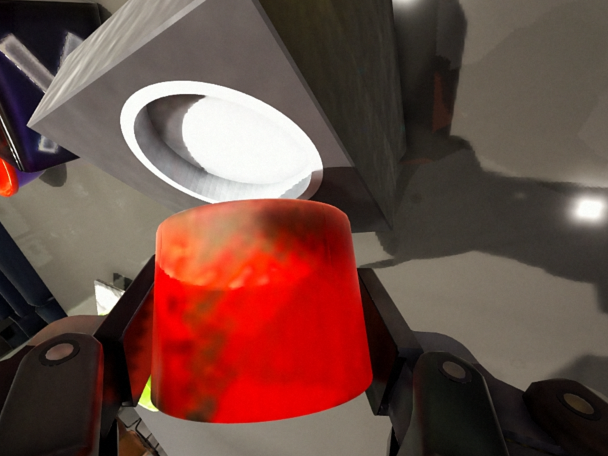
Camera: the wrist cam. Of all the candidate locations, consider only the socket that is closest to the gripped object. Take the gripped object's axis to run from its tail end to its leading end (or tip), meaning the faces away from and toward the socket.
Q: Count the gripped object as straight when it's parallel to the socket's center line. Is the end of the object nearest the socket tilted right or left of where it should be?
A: left
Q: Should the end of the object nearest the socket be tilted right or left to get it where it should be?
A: right
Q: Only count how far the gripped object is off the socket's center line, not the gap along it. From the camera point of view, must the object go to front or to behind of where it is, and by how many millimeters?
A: To behind, 5 mm
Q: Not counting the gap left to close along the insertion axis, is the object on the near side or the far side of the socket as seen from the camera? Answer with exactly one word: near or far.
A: near
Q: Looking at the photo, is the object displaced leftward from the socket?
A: No
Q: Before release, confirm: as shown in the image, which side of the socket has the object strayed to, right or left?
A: Right
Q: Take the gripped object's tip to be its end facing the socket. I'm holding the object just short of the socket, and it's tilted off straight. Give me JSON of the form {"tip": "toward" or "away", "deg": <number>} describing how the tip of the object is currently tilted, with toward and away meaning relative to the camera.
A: {"tip": "toward", "deg": 7}
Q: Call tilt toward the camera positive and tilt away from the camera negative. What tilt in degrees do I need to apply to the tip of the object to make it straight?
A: -7°
